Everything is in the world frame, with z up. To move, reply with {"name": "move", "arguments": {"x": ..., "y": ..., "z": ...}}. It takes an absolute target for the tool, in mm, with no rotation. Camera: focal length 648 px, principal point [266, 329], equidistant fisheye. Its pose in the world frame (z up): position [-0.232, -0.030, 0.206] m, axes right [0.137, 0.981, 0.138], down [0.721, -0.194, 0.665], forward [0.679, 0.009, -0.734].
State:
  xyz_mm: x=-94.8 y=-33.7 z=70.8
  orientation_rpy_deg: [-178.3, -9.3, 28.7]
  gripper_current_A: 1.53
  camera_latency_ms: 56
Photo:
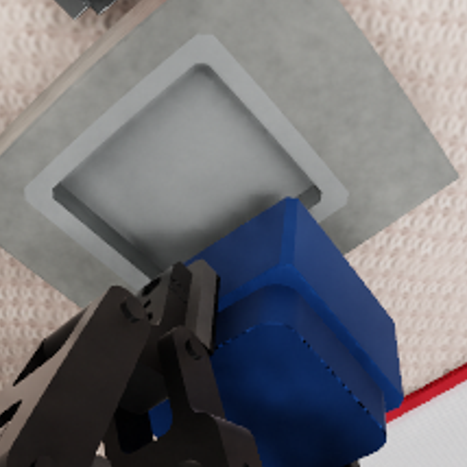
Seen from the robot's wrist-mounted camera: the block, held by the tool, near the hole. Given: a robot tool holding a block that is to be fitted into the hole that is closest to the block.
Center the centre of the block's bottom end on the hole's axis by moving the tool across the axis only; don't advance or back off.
{"name": "move", "arguments": {"x": -132.6, "y": -52.1, "z": 70.8}}
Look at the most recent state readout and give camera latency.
56 ms
